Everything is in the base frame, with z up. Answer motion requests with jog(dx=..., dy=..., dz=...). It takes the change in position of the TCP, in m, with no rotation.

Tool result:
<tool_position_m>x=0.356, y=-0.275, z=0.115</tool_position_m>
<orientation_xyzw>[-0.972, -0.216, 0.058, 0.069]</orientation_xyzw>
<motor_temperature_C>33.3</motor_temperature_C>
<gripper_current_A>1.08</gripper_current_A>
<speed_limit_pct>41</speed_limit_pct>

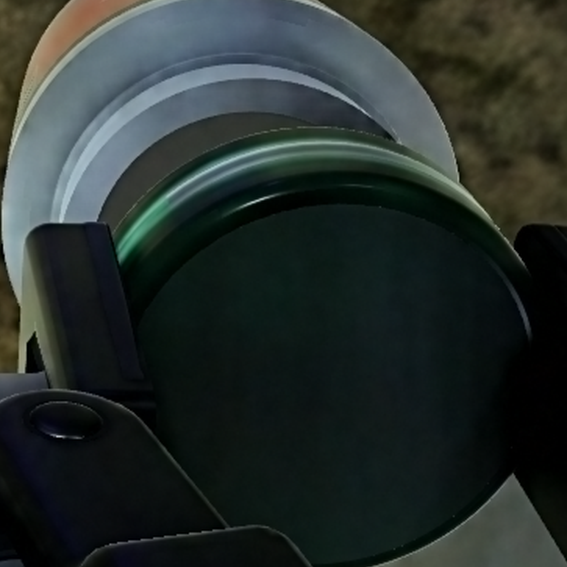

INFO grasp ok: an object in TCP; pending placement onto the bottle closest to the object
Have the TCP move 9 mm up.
jog(dx=0.000, dy=0.000, dz=0.009)
